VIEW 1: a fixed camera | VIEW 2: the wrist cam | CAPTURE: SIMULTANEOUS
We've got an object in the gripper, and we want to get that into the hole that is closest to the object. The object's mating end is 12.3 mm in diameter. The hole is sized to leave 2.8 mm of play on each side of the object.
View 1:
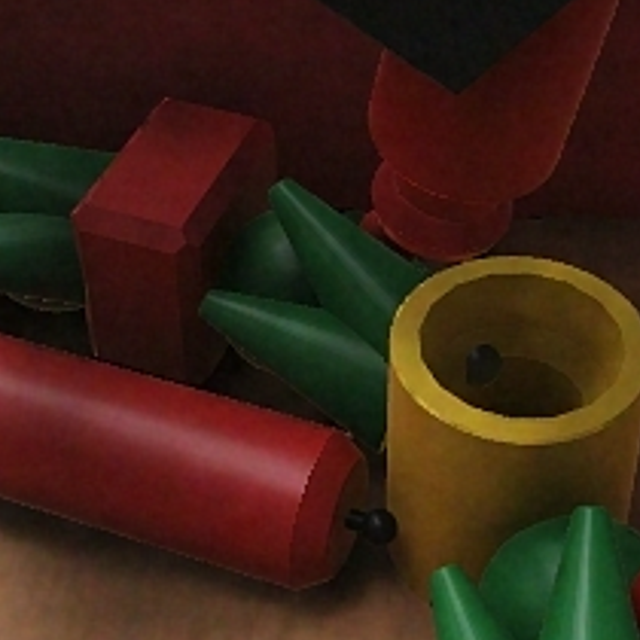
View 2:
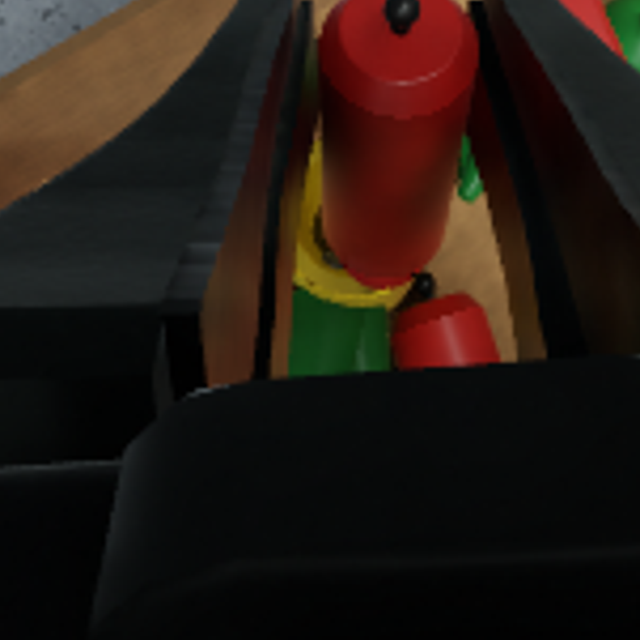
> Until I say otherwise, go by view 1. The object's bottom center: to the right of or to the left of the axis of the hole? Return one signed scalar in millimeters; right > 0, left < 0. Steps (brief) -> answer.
Bottom at [437, 213], hole at [521, 342]
Gap along the axis ≈ 13.7 mm
Pushed straight in, it lands at [432, 327]
Its miss has a component of 90.1 px left
Scale that way ≈ 10.99 px/mm
Offset = 90.1 / 10.99 = 8.2 mm
=> -8.2

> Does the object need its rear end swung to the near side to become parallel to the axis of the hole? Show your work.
If it were straight, the object would be seen about 50° from end-on
It's seen about 44° from end-on
Its rear end leans 50 - 44 = 6° to the near side, so its bottom points to the far side
=> No

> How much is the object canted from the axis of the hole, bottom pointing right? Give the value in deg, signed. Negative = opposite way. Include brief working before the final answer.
Bottom at [437, 213]
10 mm back along its center line: [463, 132]
If it were straight, that would be at [441, 120]
The difference has a component of 22.5 px right
At about 12.24 px/mm, that's 22.5 / 12.24 = 1.8 mm
Its rear end leans asin(1.8 / 10) = 10° that way, so its bottom points left
=> -10
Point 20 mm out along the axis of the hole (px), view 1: [538, 170]
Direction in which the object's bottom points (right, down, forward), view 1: [-0.17, 0.67, 0.73]
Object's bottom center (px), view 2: [381, 247]
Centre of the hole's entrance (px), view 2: [354, 210]
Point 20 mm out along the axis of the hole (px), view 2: [357, 178]
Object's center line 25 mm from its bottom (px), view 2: [388, 161]
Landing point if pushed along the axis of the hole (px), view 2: [377, 265]

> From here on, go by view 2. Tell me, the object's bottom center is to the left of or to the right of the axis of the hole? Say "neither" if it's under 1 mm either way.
Right

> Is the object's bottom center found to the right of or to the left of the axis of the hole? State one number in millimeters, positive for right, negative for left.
3.4
